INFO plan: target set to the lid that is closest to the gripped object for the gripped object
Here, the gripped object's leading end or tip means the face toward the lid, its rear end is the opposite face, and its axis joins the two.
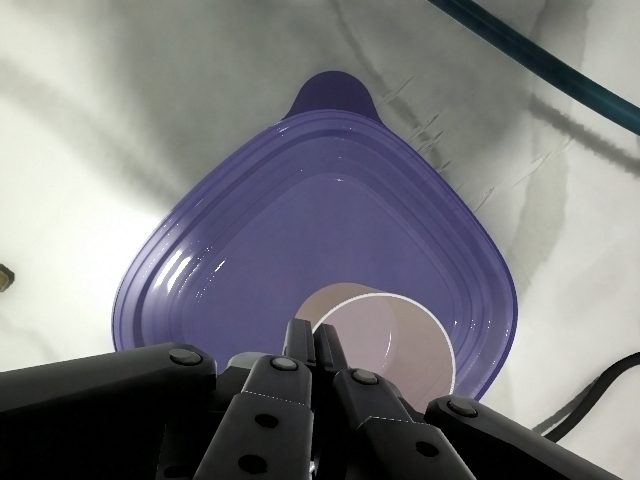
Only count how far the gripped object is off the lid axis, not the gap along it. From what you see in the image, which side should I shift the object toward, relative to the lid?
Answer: The right

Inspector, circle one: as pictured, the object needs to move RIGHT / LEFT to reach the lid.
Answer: Right

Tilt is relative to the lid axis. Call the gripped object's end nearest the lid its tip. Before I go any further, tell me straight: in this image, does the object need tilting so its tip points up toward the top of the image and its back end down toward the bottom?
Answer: Yes

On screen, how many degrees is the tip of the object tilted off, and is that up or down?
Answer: 2°, down

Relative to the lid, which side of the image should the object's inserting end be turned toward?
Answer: Left

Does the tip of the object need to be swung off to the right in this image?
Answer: No.
